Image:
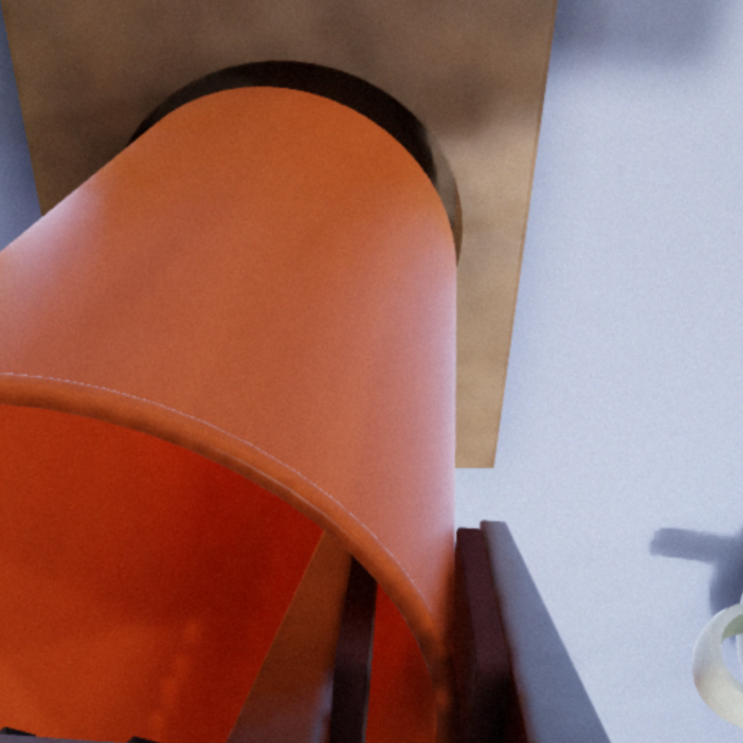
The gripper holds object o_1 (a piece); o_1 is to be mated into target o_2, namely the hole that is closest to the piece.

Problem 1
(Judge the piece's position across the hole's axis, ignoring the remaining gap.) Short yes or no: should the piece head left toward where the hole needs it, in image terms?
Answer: No

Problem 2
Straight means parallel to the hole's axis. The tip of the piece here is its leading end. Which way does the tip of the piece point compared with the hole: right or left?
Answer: Right

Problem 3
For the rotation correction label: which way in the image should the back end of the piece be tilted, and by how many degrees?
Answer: Right, 10°
